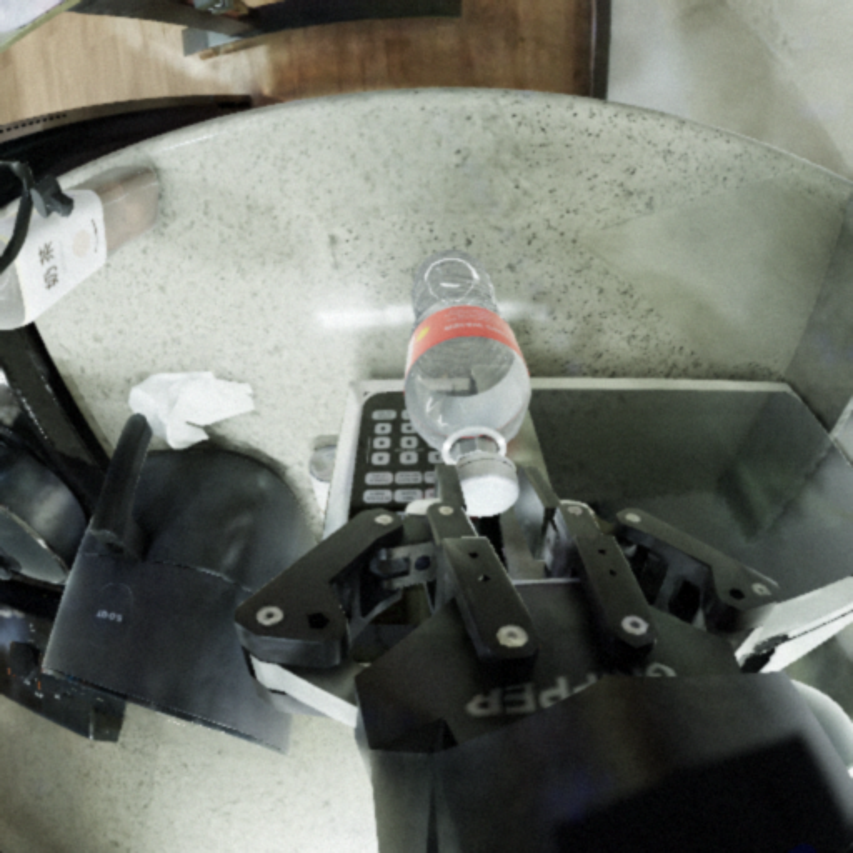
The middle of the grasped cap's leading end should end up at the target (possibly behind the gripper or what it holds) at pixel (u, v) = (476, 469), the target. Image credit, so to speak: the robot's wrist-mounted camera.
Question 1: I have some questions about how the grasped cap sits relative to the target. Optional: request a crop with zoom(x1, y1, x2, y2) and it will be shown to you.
zoom(360, 370, 530, 540)
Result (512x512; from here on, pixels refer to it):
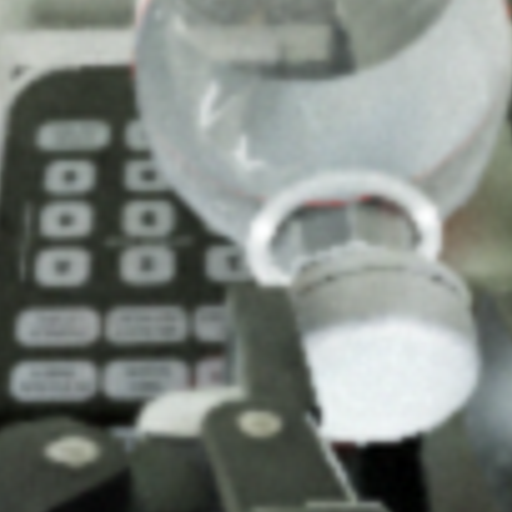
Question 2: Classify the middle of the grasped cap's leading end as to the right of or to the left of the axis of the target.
Right
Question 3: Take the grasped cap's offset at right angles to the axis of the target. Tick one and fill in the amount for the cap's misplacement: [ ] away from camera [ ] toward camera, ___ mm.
Toward camera, 2.9 mm
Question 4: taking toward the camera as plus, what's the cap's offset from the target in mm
+2.9 mm
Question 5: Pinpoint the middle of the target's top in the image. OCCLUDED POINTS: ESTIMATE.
(350, 298)
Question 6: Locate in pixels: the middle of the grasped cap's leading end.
(369, 318)
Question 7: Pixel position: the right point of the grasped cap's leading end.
(472, 303)
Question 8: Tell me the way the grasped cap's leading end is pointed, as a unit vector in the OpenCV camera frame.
[-0.02, -0.68, 0.73]
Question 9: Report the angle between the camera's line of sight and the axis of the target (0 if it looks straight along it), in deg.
48°
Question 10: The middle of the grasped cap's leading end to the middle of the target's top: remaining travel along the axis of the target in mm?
6.6 mm
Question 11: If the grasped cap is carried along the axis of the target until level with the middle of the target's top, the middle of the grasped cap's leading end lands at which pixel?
(364, 282)
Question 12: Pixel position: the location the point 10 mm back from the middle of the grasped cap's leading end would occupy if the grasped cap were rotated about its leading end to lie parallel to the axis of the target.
(377, 375)
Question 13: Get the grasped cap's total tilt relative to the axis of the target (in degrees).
1°
